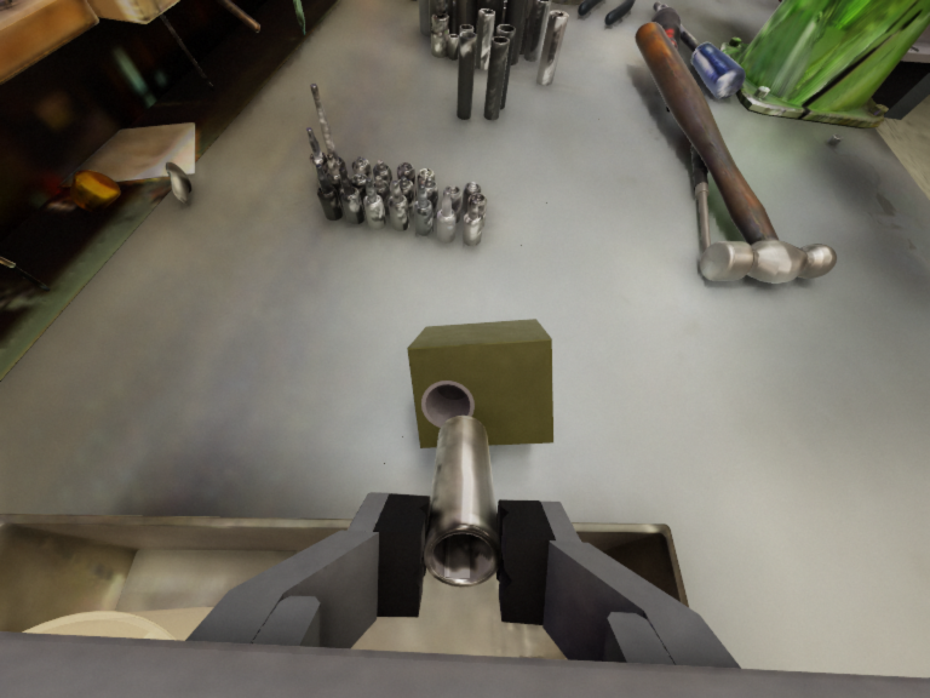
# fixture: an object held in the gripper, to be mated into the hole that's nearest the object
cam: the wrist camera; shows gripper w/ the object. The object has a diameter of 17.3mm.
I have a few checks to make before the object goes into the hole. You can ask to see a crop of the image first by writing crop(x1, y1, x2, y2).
crop(330, 340, 610, 620)
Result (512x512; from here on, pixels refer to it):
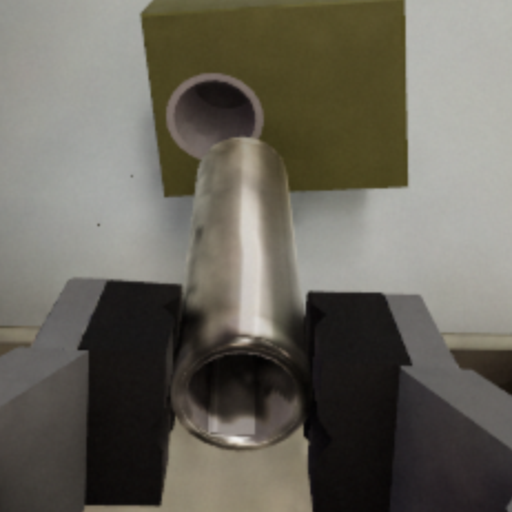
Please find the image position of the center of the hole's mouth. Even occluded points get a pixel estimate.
(214, 118)
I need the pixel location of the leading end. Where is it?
(242, 174)
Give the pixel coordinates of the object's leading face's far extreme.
(234, 212)
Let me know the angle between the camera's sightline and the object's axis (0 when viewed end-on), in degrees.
31
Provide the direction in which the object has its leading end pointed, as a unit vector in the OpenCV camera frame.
[0.00, -0.29, 0.96]
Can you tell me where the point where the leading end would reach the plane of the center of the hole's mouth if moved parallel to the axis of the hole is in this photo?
(249, 118)
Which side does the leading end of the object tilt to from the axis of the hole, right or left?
Left
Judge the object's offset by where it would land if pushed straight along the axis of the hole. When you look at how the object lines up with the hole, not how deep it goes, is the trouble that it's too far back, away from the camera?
No
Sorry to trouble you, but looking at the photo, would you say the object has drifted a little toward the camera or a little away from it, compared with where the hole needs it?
toward
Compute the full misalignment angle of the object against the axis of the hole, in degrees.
4
